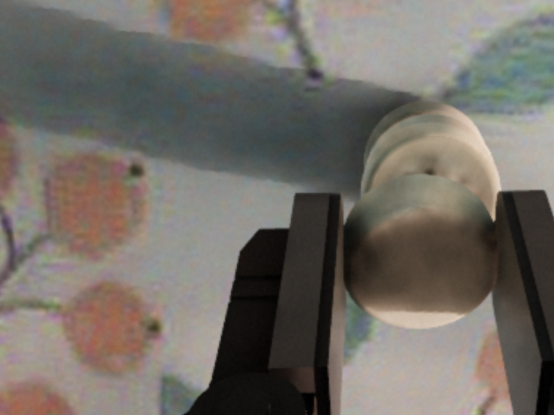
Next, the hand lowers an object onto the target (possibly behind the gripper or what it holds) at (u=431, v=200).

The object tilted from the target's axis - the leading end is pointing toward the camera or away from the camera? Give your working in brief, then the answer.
If it were straight, the object would be seen about 19° from end-on
It's seen about 37° from end-on
Its tail end leans 37 - 19 = 18° away from the camera, so its leading end points toward the camera
Answer: Toward

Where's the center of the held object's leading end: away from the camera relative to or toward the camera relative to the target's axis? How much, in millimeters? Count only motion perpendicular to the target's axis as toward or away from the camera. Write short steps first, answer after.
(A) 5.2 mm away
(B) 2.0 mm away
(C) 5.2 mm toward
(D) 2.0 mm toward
Leading end at (418, 233), target at (431, 200)
Gap along the axis ≈ 11.4 mm
Pushed straight on, it lands at (417, 212)
Its miss has a component of 11.0 px away from the camera
Scale that way ≈ 5.53 px/mm
Offset = 11.0 / 5.53 = 2.0 mm
Answer: B
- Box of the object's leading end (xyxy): [342, 170, 492, 290]
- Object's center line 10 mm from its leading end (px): (421, 273)
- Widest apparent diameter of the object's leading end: 150 px
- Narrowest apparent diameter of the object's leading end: 119 px
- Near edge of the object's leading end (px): (416, 170)
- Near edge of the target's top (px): (428, 132)
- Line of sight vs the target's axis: 17 deg
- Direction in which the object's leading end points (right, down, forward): [-0.09, -0.53, 0.84]
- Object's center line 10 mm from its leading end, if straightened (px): (418, 254)
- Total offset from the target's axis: 3.1 mm
